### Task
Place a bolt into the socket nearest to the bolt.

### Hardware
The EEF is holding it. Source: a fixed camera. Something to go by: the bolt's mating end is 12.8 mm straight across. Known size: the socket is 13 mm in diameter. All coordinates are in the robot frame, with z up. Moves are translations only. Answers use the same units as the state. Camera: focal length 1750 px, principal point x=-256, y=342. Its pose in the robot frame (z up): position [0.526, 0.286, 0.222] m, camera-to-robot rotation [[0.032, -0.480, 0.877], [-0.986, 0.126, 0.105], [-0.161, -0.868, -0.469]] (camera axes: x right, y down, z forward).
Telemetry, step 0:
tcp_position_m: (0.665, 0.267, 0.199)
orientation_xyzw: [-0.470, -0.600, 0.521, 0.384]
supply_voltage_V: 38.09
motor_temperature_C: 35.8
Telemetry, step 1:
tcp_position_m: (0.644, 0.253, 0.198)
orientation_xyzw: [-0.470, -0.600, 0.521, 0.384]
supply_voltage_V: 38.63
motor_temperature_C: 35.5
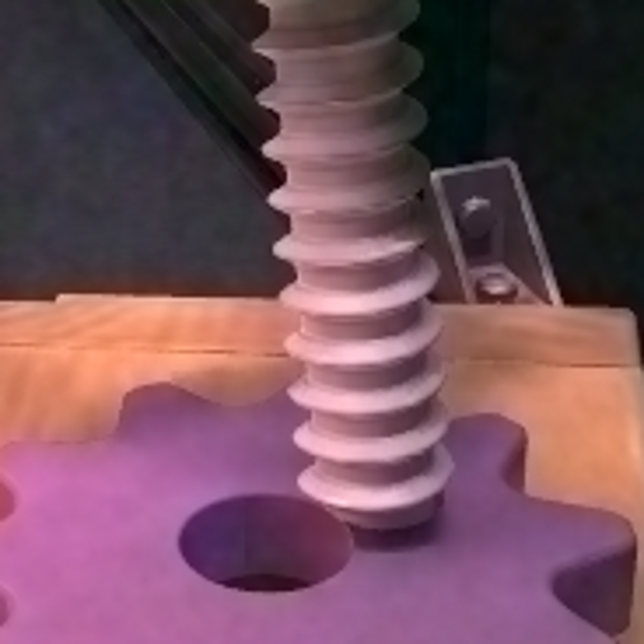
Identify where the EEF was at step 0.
(0.665, 0.267, 0.199)
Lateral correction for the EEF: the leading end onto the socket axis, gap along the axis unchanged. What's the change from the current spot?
(-0.002, 0.009, 0.000)
